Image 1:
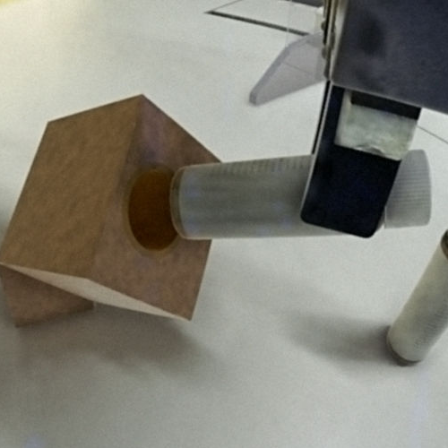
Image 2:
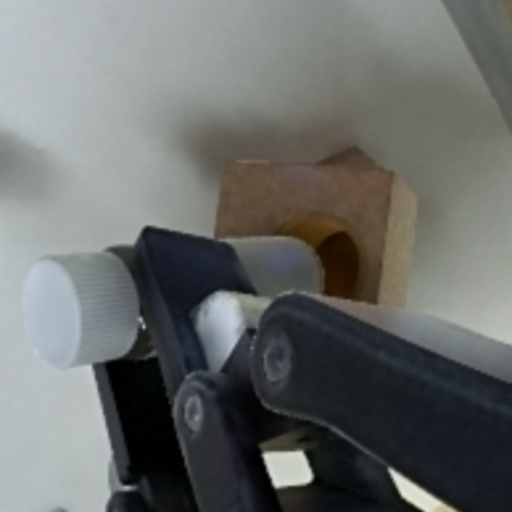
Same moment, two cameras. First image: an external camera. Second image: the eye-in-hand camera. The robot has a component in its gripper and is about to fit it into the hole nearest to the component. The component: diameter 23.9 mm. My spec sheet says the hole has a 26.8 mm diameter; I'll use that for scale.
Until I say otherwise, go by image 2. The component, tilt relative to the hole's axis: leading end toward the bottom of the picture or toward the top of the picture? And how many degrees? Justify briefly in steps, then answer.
Leading end at [291, 278]
50 mm back along its center line: [158, 297]
If it were straight, that would be at [206, 277]
The difference has a component of 24.1 px toward the bottom of the picture
At about 4.81 px/mm, that's 24.1 / 4.81 = 5.0 mm
Its rear end leans asin(5.0 / 50) = 6° that way, so its leading end points toward the top of the picture
Answer: 6° up

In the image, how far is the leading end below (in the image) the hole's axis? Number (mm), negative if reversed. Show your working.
Leading end at [291, 278], hole at [314, 264]
Gap along the axis ≈ 6.2 mm
Pushed straight in, it lands at [298, 278]
Its miss has a component of 14.1 px toward the bottom of the picture
Scale that way ≈ 3.42 px/mm
Offset = 14.1 / 3.42 = 4.1 mm
Answer: 4.1

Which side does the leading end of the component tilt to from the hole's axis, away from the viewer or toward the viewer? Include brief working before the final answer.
If it were straight, the component would be seen about 20° from end-on
It's seen about 35° from end-on
Its rear end leans 35 - 20 = 15° away from the viewer, so its leading end points toward the viewer
Answer: toward

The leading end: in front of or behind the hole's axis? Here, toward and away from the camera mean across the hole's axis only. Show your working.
Image 2: leading end at [291, 278], hole at [314, 264]
Image 1: leading end at [182, 202], hole at [157, 210]
Let g be the gap along the axis, d the offset away from image 2's camera, and s the offset downward in image 2
s ≈ 4.1 mm
In image 2 it looks 6.3 mm out along the axis: 0.3 g + 0.95 d - 0.04 s = 6.3
In image 1 it looks 8.6 mm out along the axis: 0.74 g + 0.63 d + 0.22 s = 8.6
Solving: g = 6.3 mm, d = 4.8 mm
Answer: behind

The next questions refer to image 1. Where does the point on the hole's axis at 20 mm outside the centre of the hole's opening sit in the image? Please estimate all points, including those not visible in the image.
[206, 209]

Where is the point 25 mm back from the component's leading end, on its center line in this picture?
[256, 199]

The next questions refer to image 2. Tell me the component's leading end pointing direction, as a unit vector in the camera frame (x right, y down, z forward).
[0.53, -0.06, 0.84]

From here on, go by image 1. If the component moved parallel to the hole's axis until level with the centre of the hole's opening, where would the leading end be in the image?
[168, 203]
